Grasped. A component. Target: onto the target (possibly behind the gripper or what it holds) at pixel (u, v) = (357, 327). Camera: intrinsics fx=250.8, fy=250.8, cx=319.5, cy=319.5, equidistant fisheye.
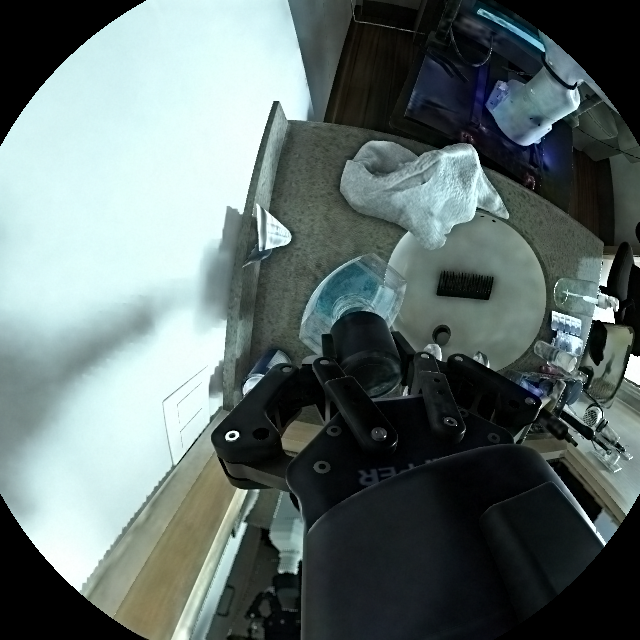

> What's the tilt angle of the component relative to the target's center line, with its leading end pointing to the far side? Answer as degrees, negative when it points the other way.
-21
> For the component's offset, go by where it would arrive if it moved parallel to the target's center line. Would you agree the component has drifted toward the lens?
No
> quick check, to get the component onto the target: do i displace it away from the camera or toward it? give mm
toward the camera, 3 mm
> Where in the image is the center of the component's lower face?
(359, 335)
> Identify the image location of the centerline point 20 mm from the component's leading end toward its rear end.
(364, 354)
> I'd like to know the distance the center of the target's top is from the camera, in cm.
18.6 cm
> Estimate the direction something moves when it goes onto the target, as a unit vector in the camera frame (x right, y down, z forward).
[0.07, -0.21, 0.97]
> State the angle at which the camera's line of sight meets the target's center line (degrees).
15
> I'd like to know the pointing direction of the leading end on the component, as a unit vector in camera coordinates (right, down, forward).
[-0.03, -0.54, 0.84]
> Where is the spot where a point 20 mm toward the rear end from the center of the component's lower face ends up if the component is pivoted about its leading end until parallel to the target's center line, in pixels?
(361, 344)
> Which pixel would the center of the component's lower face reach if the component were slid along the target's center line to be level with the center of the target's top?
(358, 331)
